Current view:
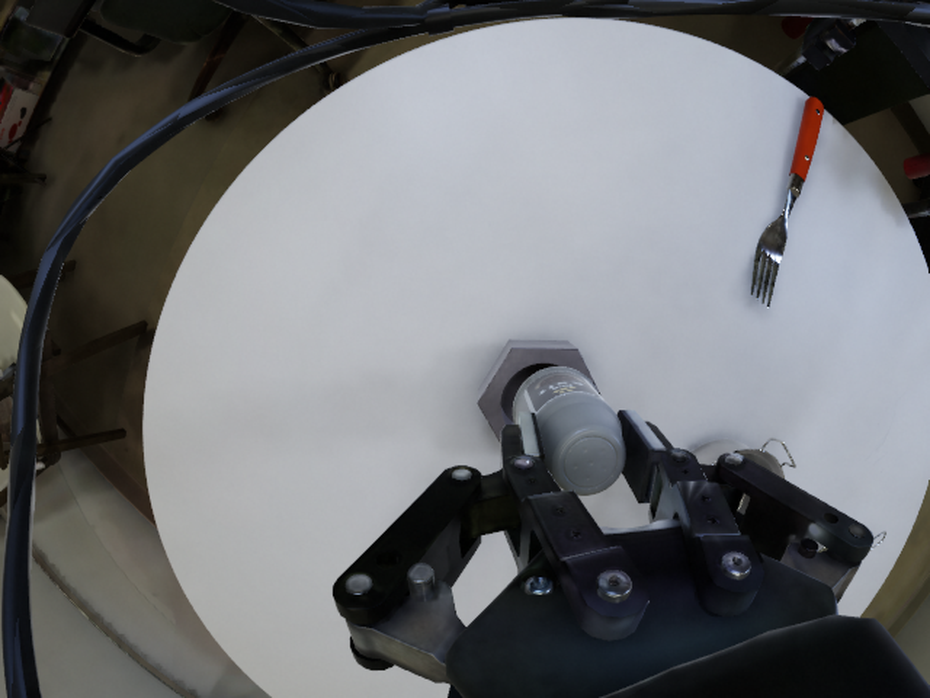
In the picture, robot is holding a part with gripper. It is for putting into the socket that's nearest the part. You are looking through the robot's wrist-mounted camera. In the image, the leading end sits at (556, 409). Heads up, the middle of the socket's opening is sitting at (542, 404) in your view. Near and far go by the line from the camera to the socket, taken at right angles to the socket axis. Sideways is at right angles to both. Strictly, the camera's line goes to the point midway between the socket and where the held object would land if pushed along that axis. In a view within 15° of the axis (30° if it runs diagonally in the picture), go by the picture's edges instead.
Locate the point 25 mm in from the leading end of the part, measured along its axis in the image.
(565, 424)
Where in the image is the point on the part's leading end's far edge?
(573, 446)
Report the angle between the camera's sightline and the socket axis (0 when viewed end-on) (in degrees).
19
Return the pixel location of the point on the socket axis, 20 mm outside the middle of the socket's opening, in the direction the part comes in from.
(547, 415)
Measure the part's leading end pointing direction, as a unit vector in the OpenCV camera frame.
[0.04, -0.12, 0.99]
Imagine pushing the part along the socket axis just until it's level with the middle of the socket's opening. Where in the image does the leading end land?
(547, 392)
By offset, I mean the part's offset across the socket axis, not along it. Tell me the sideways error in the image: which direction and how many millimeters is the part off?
Right, 6 mm
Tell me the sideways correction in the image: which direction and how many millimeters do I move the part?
Left, 6 mm
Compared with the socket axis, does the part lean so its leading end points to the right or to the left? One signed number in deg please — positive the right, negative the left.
-1
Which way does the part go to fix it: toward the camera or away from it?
Away from the camera, 6 mm.
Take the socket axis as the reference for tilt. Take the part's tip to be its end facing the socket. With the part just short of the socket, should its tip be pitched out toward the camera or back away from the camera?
Out toward the camera
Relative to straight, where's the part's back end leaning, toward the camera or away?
It's leaning toward the camera.
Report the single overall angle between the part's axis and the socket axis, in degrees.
3
